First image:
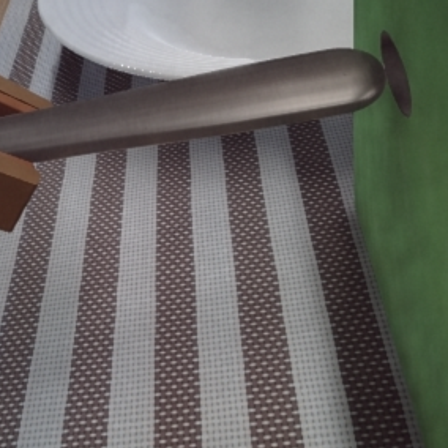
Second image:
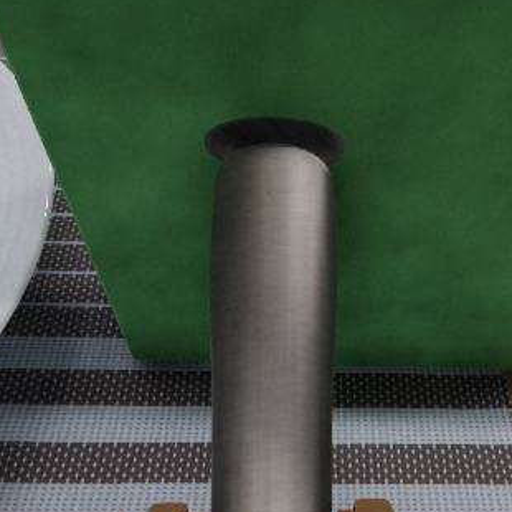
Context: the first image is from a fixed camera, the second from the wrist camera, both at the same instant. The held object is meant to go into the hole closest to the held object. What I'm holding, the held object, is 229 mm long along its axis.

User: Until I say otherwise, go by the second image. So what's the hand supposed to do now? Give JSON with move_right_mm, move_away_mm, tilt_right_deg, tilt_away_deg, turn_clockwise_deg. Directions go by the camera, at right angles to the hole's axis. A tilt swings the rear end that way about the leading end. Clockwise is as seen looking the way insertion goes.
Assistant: {"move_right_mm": -0.2, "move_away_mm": 0.7, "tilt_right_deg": -1, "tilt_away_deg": 1, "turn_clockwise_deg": 0}
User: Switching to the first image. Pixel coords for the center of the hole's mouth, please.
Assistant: (394, 72)
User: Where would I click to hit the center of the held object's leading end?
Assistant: (384, 71)
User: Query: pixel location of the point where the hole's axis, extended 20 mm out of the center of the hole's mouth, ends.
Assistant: (284, 91)
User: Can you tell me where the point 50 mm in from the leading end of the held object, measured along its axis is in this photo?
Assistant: (115, 119)
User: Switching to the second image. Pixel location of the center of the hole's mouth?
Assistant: (274, 146)
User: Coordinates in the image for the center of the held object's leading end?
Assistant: (275, 149)
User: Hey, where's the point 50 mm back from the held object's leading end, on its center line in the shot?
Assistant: (270, 393)
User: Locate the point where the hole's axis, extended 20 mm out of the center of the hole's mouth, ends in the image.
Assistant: (270, 226)
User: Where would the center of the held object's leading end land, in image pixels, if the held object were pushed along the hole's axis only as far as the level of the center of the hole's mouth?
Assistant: (276, 142)
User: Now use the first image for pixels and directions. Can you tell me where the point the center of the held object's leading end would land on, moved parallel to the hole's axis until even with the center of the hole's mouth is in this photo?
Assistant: (395, 69)
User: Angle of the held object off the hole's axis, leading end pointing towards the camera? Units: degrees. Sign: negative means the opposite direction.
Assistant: -1
